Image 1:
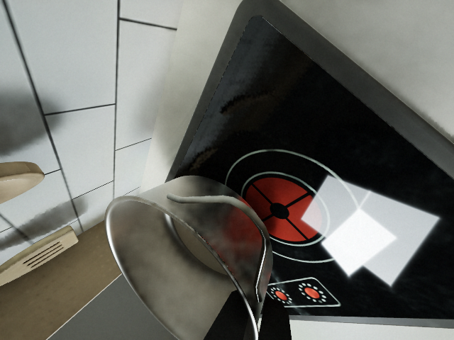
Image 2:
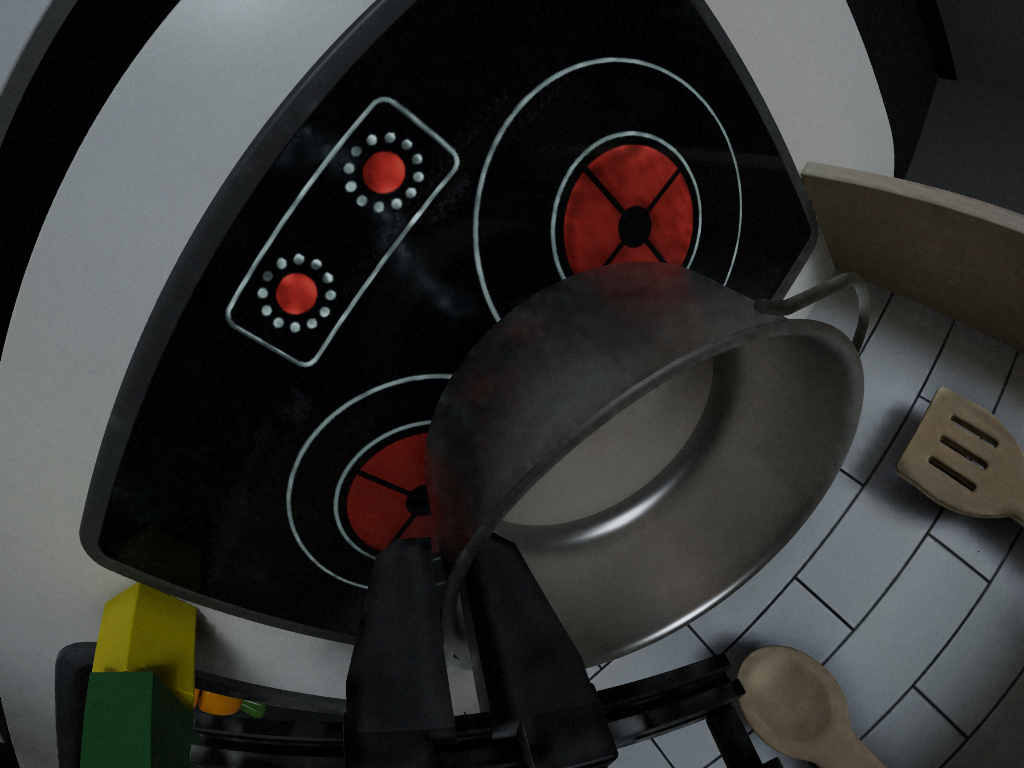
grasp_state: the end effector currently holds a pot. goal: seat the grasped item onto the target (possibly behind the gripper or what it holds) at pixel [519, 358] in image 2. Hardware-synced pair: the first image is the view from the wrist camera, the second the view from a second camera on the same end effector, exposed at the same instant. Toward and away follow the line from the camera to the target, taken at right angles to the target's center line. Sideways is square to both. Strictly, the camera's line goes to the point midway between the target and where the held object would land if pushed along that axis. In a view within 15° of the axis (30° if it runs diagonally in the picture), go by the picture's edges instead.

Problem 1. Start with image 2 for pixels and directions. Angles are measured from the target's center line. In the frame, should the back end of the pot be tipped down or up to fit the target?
up
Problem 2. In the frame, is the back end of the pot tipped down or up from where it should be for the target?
down
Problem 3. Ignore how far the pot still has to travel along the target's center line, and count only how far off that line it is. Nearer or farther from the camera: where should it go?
nearer
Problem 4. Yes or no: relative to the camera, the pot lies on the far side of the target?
Yes
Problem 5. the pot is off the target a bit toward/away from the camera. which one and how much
away, 25 mm
